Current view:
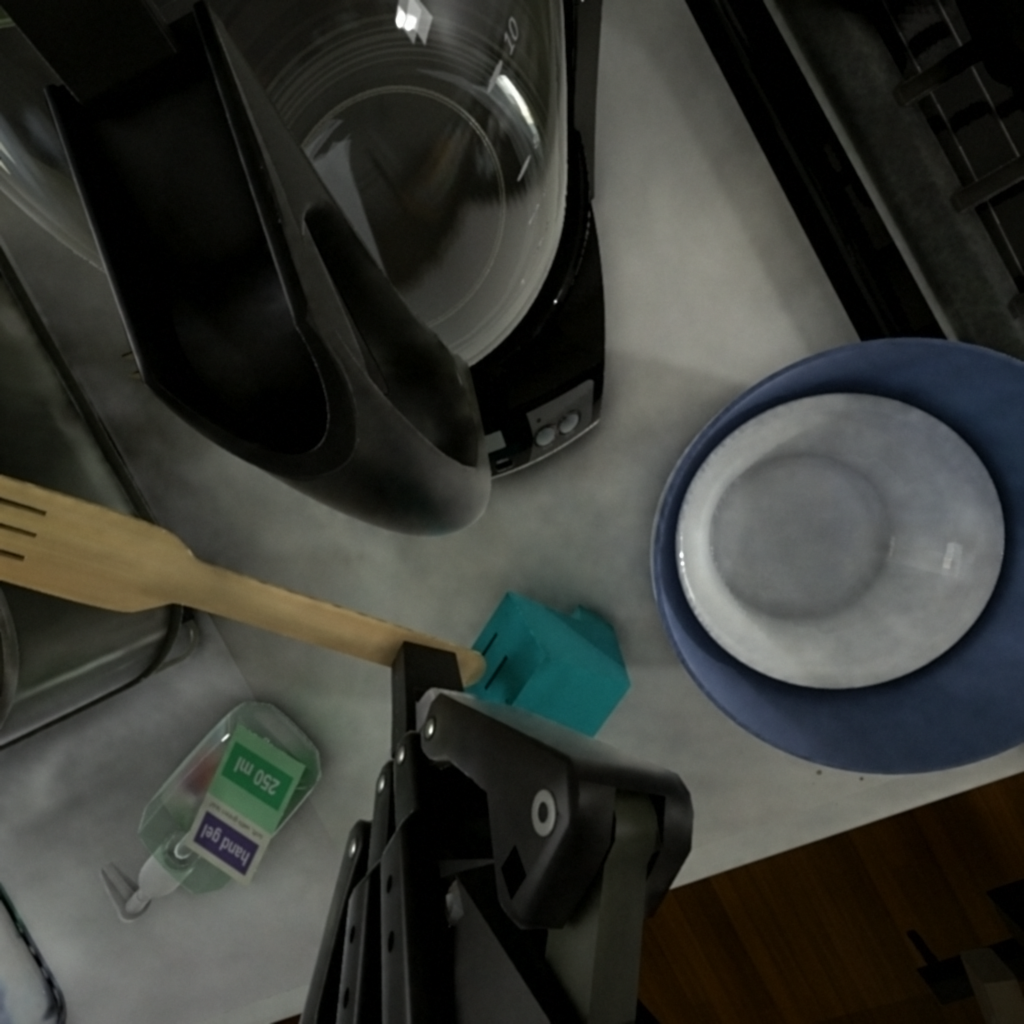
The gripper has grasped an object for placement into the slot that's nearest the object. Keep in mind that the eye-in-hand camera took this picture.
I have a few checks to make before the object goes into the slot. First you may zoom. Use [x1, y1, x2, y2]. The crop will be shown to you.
[360, 570, 600, 810]
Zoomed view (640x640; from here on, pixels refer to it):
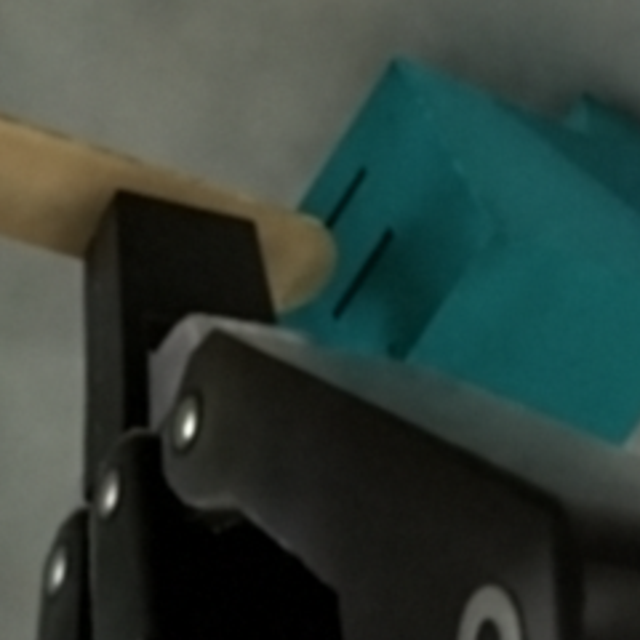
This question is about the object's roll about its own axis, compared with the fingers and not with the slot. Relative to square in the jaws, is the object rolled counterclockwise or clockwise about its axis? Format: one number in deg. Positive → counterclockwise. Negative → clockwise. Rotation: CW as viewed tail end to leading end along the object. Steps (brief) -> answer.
Across its leading end, its midline runs from (311,302) to (343,253)
Square in the fingers, that would run from (310,299) to (344,257)
So it's rolled about 9° counterclockwise
Final answer: +9
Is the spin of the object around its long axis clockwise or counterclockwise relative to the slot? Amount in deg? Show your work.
Across its leading end, its midline runs from (311,302) to (343,253)
Matched to the slot, that would run from (310,302) to (343,254)
So it's rolled about 2° counterclockwise
Final answer: Counterclockwise, 2°
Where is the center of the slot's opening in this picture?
(362,274)
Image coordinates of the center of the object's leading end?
(327,278)
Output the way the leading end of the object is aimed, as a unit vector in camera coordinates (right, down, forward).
[0.78, 0.43, 0.45]
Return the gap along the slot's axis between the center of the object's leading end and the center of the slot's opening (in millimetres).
6.0 mm
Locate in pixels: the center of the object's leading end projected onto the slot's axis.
(332,264)
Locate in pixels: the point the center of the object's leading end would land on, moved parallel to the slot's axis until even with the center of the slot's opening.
(358,287)
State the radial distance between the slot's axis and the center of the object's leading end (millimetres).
2.1 mm
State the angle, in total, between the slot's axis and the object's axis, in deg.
1°
